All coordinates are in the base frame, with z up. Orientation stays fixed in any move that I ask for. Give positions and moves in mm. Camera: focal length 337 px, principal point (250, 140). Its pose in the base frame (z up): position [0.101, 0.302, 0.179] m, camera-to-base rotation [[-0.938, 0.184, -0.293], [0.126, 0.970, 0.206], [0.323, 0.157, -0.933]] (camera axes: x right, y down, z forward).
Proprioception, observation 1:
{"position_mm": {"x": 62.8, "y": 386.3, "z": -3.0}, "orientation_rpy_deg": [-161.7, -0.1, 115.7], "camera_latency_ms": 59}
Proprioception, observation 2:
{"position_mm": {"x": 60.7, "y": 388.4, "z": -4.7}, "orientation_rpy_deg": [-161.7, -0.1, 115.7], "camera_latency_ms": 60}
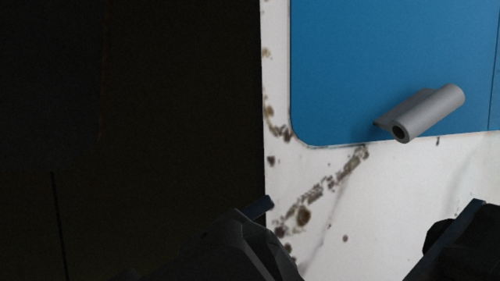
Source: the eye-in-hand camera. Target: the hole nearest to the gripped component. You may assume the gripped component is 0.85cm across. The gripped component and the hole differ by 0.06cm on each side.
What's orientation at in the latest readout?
[-161.7, -0.1, 115.7]

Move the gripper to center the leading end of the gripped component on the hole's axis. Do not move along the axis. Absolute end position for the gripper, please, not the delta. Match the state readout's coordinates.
{"x": 58.4, "y": 394.4, "z": 3.4}

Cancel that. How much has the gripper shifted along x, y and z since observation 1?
{"x": -2.1, "y": 2.1, "z": -1.7}

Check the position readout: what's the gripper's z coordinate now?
-4.7
